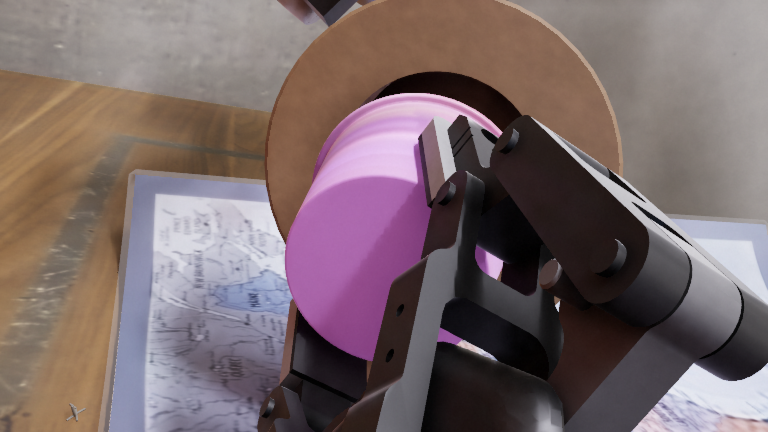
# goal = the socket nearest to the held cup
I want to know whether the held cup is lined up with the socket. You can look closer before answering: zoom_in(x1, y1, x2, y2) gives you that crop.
zoom_in(190, 30, 560, 400)
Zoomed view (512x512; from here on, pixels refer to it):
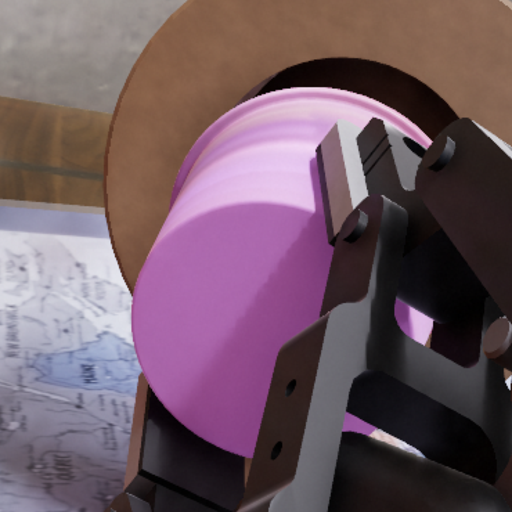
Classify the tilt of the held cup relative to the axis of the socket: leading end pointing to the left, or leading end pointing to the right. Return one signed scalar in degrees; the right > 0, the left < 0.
+1
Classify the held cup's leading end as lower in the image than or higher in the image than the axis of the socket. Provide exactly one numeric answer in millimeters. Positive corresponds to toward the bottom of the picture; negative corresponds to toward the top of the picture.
+3.6
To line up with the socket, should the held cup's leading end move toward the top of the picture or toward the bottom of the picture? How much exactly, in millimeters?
3.6 mm up
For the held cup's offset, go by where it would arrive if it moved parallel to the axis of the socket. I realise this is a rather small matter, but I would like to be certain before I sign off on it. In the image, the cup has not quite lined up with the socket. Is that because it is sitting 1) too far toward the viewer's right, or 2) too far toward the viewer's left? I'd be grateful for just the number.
2
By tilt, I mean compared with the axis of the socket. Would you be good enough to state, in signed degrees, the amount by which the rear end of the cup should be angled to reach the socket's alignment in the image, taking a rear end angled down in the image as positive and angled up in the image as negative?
-6°
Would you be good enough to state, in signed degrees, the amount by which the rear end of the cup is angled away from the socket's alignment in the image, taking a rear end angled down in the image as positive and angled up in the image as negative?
+6°
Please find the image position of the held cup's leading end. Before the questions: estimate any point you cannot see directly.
(316, 235)
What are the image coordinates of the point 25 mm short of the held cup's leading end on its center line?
(297, 276)
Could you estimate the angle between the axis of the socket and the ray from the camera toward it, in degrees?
14
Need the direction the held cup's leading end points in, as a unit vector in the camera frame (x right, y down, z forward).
[0.20, -0.36, 0.91]
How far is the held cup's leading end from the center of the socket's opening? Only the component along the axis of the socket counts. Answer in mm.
Hard to tell when looking along the axis: probably 12 to 38 mm. A side view would settle it.
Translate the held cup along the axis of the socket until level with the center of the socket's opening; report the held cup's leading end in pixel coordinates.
(327, 215)
